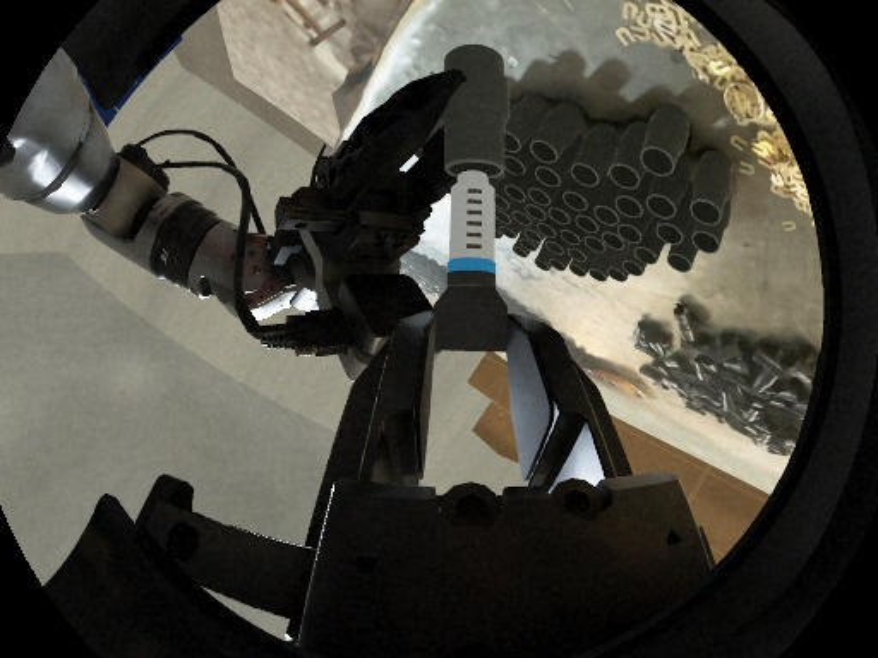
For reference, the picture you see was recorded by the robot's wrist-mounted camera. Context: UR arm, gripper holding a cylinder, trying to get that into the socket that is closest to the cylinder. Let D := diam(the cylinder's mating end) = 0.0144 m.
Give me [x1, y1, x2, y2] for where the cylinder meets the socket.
[360, 110, 570, 320]
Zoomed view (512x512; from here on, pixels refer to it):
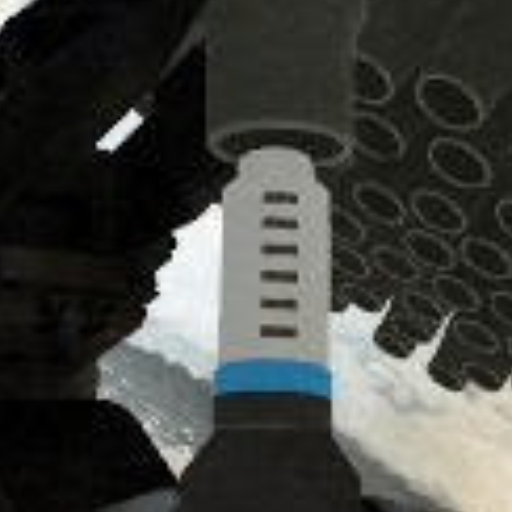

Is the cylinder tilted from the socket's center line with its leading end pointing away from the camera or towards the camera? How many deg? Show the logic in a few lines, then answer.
If it were straight, the cylinder would be seen about 72° from end-on
It's seen about 63° from end-on
Its rear end leans 72 - 63 = 9° towards the camera, so its leading end points away from the camera
Final answer: away, 9°

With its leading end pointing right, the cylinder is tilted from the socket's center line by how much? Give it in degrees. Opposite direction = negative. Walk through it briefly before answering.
Leading end at [276, 163]
30 mm back along its center line: [273, 370]
If it were straight, that would be at [272, 374]
The difference has a component of 0.6 px right
At about 7.57 px/mm, that's 0.6 / 7.57 = 0.1 mm
Its rear end leans asin(0.1 / 30) = 0° that way
Final answer: 0

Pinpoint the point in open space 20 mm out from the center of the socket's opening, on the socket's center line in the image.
[279, 282]

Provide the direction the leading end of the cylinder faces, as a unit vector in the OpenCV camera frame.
[0.03, -1.00, -0.01]

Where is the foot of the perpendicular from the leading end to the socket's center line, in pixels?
[280, 171]

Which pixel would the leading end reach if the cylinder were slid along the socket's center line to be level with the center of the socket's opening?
[276, 141]
